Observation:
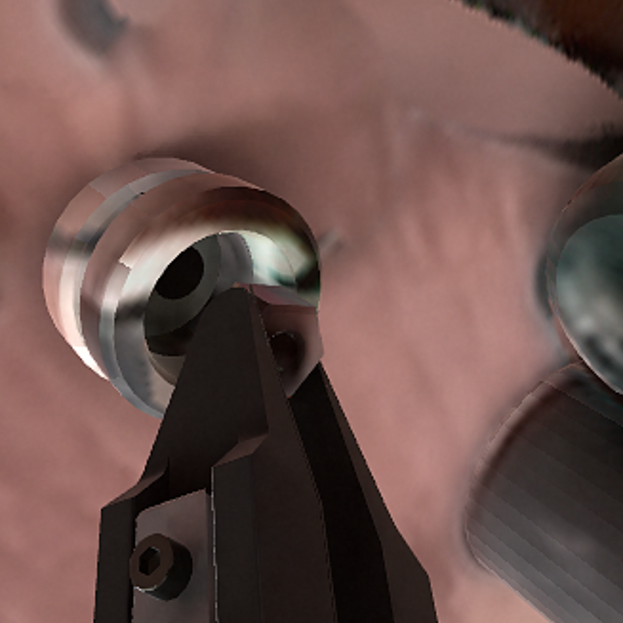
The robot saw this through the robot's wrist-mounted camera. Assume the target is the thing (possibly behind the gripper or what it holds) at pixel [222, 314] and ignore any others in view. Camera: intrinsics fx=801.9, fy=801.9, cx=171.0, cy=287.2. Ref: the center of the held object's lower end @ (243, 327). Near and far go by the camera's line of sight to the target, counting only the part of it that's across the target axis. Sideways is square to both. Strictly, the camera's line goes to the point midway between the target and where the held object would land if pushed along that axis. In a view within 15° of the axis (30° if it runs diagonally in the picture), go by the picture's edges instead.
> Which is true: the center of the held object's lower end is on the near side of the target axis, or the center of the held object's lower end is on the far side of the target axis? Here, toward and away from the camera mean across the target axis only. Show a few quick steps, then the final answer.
Leading end at (243, 327), target at (222, 314)
Gap along the axis ≈ 3.3 mm
Pushed straight in, it lands at (232, 318)
Its miss has a component of 10.2 px to the far side
Scale that way ≈ 5.29 px/mm
Offset = 10.2 / 5.29 = 1.9 mm
Final answer: Far side
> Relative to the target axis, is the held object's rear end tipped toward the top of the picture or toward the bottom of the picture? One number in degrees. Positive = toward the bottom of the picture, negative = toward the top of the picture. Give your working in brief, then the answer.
Leading end at (243, 327)
10 mm back along its center line: (282, 355)
If it were straight, that would be at (281, 355)
The difference has a component of 1.3 px toward the top of the picture
At about 7.39 px/mm, that's 1.3 / 7.39 = 0.2 mm
Its rear end leans asin(0.2 / 10) = 1° that way, so its leading end points toward the bottom of the picture
Final answer: -1
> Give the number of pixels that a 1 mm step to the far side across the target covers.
5.3
